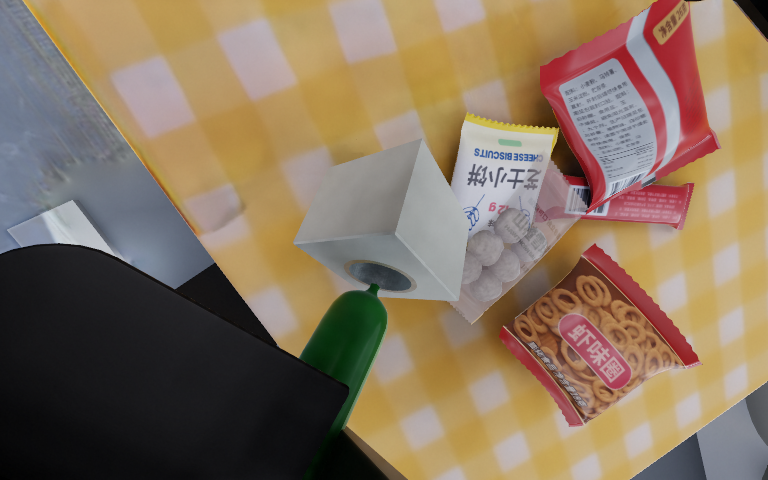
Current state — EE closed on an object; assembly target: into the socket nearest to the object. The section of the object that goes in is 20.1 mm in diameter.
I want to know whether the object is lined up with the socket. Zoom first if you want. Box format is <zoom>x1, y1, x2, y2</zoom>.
<zoom>300, 230, 480, 410</zoom>
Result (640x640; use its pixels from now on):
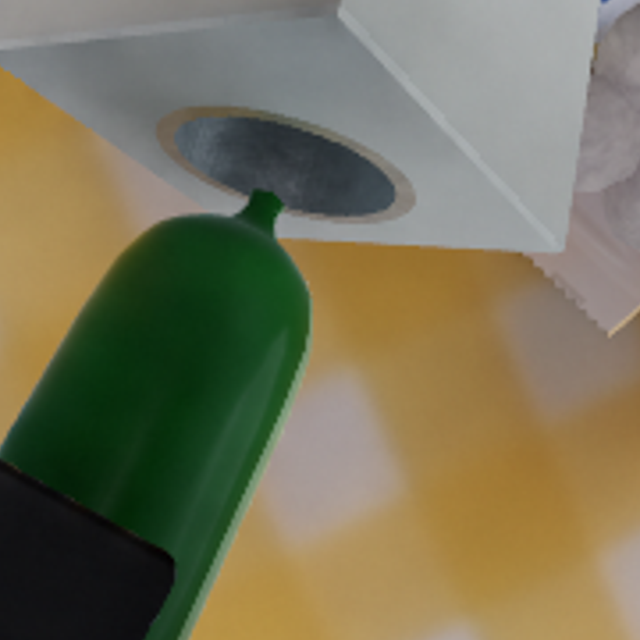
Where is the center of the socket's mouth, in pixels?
(283, 169)
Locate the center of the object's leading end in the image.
(272, 191)
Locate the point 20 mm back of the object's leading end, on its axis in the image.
(176, 377)
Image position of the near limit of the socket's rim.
(296, 127)
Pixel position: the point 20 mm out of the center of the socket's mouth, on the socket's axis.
(224, 375)
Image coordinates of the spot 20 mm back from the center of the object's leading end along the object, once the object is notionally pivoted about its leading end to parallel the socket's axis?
(213, 392)
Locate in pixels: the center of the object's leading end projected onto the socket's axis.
(280, 180)
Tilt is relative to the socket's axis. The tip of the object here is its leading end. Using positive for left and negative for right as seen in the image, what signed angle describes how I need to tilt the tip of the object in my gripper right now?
10.4°
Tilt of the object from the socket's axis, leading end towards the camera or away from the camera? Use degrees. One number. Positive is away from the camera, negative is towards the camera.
1.0
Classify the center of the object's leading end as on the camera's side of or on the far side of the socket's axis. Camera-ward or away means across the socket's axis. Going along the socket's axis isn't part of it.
far side
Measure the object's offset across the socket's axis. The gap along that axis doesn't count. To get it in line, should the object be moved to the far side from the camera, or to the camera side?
To the camera side, 3.8 mm.
